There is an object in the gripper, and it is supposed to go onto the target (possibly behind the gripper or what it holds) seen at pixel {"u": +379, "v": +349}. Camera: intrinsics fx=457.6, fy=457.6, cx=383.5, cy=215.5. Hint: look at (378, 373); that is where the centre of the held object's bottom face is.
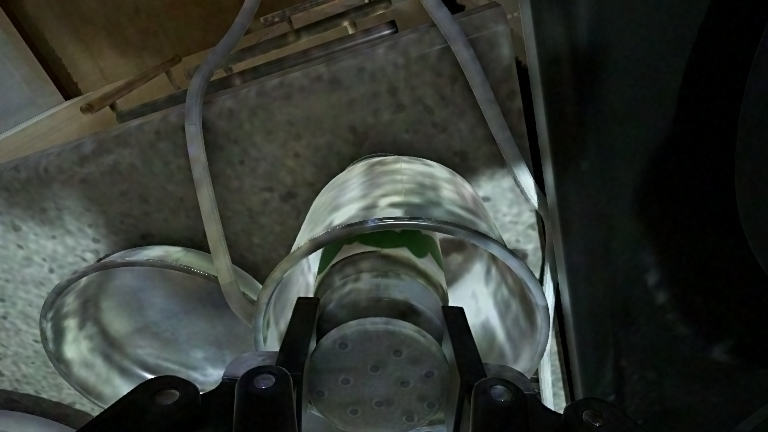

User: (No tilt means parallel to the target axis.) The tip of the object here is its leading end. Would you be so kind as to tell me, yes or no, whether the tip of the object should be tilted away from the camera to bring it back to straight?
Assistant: No

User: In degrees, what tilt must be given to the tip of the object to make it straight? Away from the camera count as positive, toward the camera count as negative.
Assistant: -7.3°

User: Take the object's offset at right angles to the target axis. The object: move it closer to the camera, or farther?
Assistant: Farther
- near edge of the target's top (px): (380, 297)
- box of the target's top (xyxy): [311, 297, 447, 393]
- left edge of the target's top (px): (311, 347)
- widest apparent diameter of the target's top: 136 px
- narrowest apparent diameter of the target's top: 95 px
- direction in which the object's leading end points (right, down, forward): [0.00, -0.40, 0.91]
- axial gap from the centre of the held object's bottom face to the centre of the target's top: 11 mm
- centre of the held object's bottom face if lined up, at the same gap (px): (378, 380)
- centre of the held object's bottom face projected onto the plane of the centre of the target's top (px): (379, 342)
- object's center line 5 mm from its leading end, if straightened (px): (377, 388)
